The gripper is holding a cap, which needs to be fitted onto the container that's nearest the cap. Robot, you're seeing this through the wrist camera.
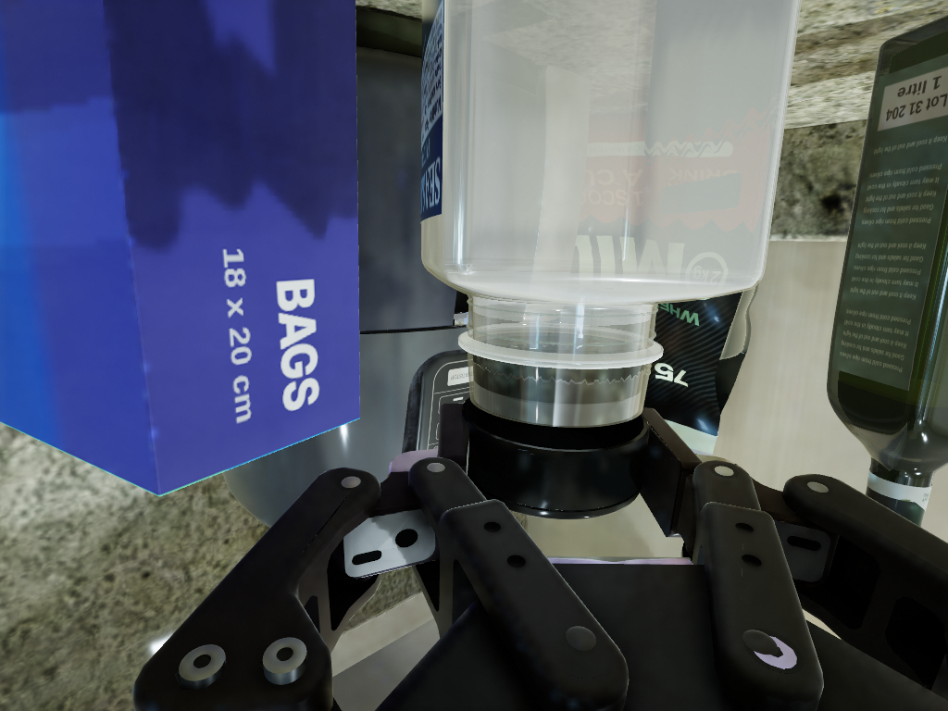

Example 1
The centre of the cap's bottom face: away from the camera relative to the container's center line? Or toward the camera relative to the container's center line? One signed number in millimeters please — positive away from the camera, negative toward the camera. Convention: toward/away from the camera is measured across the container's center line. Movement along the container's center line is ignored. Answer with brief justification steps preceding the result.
Leading end at (553, 411), container at (554, 399)
Gap along the axis ≈ 5.1 mm
Pushed straight on, it lands at (554, 395)
Its miss has a component of 3.7 px away from the camera
Scale that way ≈ 0.94 px/mm
Offset = 3.7 / 0.94 = 3.9 mm
Answer: 3.9
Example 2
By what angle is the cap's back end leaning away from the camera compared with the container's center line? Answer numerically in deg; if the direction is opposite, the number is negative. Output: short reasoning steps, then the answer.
Leading end at (553, 411)
10 mm back along its center line: (550, 443)
If it were straight, that would be at (551, 443)
The difference has a component of 0.7 px away from the camera
At about 1.19 px/mm, that's 0.7 / 1.19 = 0.6 mm
Its back end leans asin(0.6 / 10) = 3° that way, so its leading end points toward the camera
Answer: 3
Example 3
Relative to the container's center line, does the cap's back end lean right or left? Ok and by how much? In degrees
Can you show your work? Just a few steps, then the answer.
Leading end at (553, 411)
10 mm back along its center line: (550, 443)
If it were straight, that would be at (551, 443)
The difference has a component of 0.8 px left
At about 3.38 px/mm, that's 0.8 / 3.38 = 0.2 mm
Its back end leans asin(0.2 / 10) = 1° that way, so its leading end points right
Answer: Left, 1°
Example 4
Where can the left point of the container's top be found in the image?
(469, 393)
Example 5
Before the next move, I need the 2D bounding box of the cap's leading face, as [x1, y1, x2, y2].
[460, 382, 649, 452]
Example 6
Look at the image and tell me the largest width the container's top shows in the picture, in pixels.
174 px
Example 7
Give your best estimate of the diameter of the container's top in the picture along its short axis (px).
48 px
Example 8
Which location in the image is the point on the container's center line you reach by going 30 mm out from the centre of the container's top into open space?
(548, 496)
